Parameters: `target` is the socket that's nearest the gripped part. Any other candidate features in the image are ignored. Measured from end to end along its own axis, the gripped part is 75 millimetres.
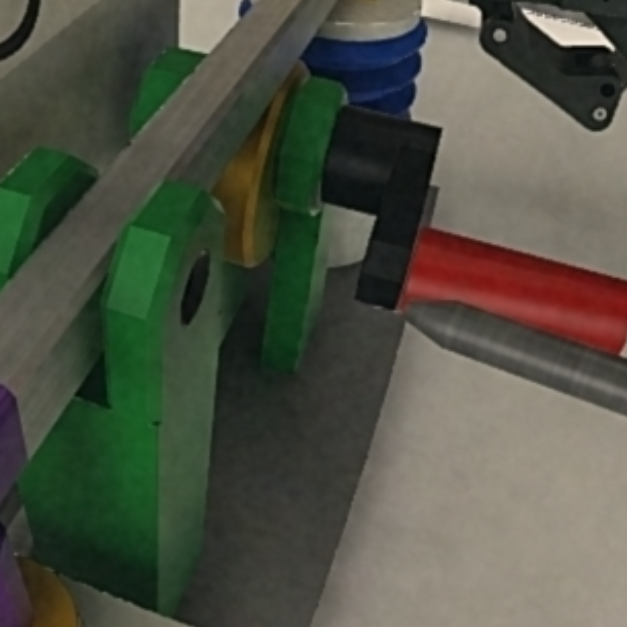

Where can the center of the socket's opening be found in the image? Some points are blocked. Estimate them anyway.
x=195, y=288

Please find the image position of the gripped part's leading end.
x=408, y=309

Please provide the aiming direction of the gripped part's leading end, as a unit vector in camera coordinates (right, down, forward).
[-0.69, -0.23, 0.69]

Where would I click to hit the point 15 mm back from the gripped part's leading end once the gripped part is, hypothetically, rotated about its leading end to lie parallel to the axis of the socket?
x=523, y=341

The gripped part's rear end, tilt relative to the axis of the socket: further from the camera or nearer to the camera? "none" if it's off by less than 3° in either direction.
nearer

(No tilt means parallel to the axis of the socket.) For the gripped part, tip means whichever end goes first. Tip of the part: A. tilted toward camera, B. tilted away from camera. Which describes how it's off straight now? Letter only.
B

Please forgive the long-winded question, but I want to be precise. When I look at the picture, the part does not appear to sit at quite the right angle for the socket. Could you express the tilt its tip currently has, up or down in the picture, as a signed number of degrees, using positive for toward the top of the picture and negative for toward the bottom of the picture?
+4.3°

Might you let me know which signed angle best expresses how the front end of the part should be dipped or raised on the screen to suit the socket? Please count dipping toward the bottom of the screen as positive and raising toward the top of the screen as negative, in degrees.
+4.3°

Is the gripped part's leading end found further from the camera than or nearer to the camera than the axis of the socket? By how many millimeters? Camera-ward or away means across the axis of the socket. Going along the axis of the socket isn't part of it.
further, 1 mm

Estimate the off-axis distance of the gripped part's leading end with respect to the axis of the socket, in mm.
5 mm
